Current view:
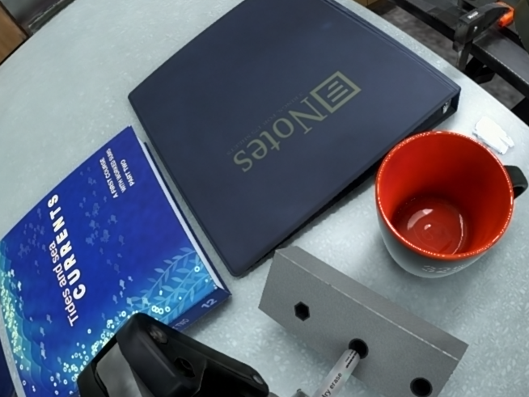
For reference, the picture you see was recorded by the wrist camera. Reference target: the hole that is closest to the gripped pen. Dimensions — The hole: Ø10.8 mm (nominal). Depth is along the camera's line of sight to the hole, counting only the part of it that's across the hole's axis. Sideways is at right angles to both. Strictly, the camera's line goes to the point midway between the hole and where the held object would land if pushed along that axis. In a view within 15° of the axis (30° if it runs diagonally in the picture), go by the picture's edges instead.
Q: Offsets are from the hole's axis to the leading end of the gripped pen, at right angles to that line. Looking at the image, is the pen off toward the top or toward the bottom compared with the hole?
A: It's off toward the bottom of the image.
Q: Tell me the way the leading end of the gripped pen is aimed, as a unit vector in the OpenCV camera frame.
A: [0.43, -0.25, 0.87]
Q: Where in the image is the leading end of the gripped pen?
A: [352, 355]
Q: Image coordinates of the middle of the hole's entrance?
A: [358, 348]
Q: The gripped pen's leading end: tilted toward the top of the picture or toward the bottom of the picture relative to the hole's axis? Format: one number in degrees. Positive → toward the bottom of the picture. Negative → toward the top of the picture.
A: -13
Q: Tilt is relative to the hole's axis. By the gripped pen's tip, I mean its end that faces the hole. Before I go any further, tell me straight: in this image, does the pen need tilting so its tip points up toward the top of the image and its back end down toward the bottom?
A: No
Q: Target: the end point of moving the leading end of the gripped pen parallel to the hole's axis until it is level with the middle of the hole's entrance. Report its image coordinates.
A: [355, 353]
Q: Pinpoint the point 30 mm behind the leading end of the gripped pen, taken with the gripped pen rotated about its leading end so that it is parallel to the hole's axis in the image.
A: [323, 376]
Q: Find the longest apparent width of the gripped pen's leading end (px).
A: 17 px
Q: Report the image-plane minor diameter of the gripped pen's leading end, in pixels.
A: 13 px
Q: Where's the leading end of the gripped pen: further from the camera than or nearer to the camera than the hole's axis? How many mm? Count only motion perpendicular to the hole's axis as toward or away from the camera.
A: further, 3.4 mm
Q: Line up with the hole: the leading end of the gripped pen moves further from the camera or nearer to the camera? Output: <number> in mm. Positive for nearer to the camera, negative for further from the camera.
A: 3.4
